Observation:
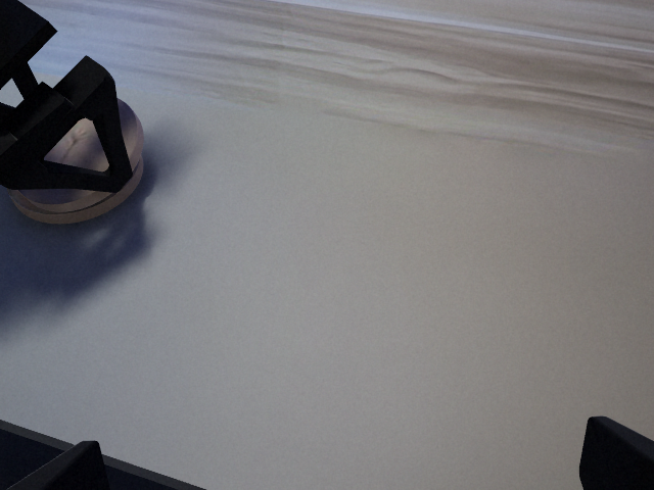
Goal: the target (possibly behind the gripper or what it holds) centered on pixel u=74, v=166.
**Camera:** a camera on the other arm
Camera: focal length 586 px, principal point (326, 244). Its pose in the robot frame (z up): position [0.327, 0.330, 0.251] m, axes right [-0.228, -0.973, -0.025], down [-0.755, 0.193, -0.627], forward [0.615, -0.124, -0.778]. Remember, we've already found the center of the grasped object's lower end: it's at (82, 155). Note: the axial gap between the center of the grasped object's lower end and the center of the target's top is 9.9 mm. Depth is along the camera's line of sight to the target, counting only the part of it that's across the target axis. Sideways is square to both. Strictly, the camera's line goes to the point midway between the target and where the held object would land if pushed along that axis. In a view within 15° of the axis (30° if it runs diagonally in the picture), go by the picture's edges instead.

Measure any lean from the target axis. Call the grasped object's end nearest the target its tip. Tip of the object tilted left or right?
Right
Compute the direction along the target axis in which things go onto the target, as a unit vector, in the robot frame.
[0.00, 0.00, -1.00]
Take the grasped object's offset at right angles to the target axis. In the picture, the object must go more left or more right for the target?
More left
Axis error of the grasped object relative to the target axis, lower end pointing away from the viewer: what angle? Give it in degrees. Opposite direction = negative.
4.3
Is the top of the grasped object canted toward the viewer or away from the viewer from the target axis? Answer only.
toward
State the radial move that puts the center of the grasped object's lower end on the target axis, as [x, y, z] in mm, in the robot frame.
[3.4, 8.3, 0.0]
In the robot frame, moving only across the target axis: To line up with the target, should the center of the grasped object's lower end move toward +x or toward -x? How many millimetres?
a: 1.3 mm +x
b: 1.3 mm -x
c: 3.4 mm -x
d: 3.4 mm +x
d
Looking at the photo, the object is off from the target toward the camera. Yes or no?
Yes
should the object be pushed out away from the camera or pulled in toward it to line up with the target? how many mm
pushed out away from the camera, 5.7 mm
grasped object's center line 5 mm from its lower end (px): (77, 150)
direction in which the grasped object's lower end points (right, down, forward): [0.20, 0.46, 0.87]
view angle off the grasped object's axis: 49.2 degrees
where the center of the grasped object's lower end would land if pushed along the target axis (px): (87, 167)
